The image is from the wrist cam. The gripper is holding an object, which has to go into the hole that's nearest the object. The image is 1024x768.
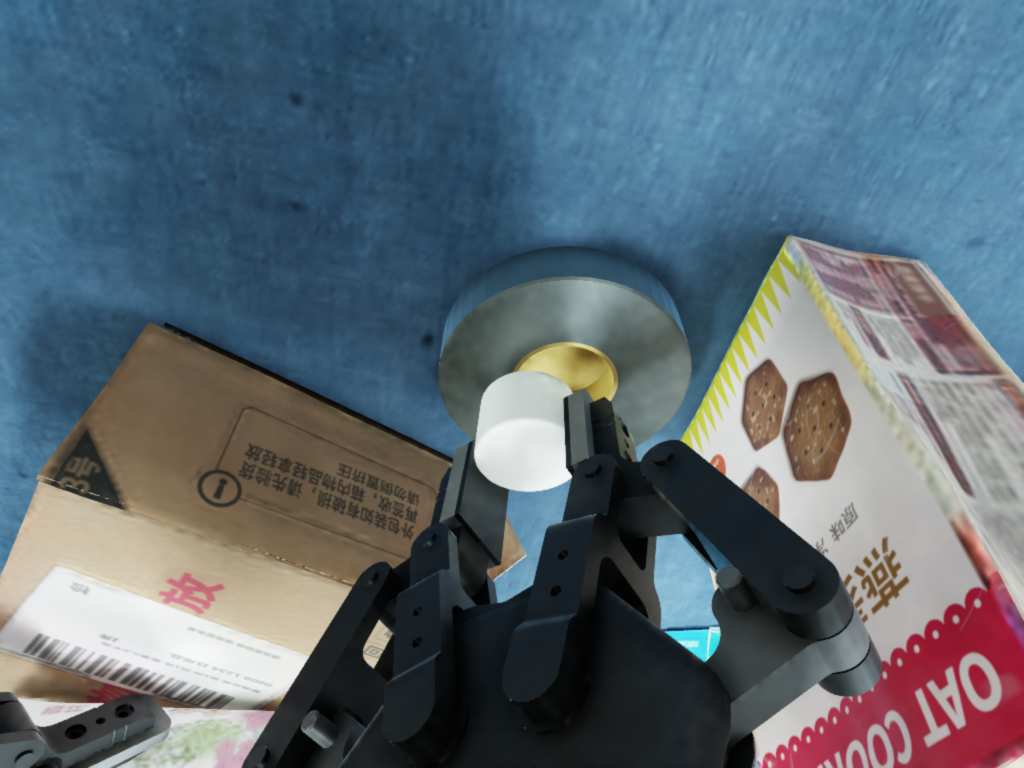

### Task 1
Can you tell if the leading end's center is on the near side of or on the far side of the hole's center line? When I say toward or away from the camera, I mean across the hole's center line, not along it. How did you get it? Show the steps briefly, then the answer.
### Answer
Leading end at (528, 404), hole at (564, 384)
Gap along the axis ≈ 13.9 mm
Pushed straight in, it lands at (527, 376)
Its miss has a component of 9.5 px to the near side
Scale that way ≈ 2.15 px/mm
Offset = 9.5 / 2.15 = 4.4 mm
Final answer: Near side
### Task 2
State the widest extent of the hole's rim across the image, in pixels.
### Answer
99
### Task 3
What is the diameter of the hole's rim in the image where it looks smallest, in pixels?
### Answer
73
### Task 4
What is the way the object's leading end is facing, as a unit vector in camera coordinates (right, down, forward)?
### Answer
[0.00, -0.68, 0.74]
